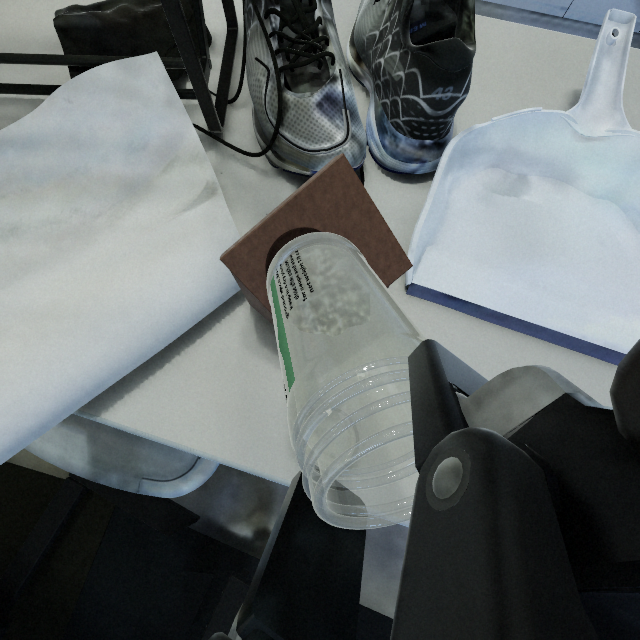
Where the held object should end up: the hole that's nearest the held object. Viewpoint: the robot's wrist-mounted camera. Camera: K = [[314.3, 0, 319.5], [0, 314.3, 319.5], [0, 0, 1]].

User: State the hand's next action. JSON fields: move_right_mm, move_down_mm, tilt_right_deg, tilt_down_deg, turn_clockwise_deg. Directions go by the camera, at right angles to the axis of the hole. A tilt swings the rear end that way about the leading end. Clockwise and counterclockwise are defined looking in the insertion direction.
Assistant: {"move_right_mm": 4.2, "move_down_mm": 5.1, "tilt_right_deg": 1, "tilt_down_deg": -14, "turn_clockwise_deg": 0}
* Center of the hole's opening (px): (304, 267)
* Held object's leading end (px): (316, 279)
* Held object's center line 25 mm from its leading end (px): (328, 307)
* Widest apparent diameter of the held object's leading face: 100 px
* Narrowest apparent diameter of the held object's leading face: 87 px
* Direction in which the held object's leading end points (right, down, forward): [-0.21, -0.57, 0.80]
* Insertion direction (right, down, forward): [-0.23, -0.35, 0.91]
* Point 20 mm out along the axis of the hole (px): (310, 274)
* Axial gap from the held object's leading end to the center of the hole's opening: 54 mm
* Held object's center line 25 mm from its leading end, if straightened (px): (330, 294)
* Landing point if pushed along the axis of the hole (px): (297, 259)
